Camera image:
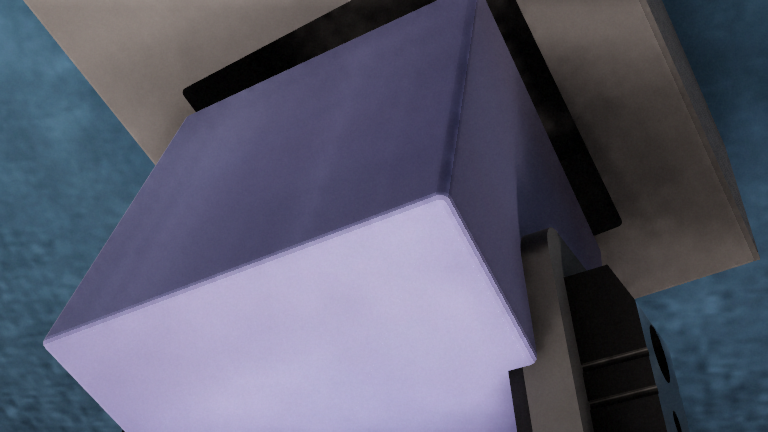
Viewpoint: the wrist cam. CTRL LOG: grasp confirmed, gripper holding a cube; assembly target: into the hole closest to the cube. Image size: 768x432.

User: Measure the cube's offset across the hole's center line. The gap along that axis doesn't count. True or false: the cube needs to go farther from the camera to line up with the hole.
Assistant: False

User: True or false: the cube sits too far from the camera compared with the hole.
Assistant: True

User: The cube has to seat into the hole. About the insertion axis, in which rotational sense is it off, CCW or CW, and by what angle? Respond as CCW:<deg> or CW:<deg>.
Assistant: CW:2

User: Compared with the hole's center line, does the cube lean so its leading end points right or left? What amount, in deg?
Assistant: left, 1 degree

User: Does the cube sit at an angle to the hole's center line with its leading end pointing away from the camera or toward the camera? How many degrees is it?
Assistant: 0 degrees
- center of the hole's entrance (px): (409, 159)
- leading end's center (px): (401, 186)
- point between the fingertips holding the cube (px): (369, 355)
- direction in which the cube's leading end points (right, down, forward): [0.14, -0.58, 0.80]
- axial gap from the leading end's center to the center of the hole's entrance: 3 mm
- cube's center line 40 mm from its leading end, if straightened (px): (359, 361)
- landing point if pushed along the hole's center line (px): (403, 176)
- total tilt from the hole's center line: 1 degree
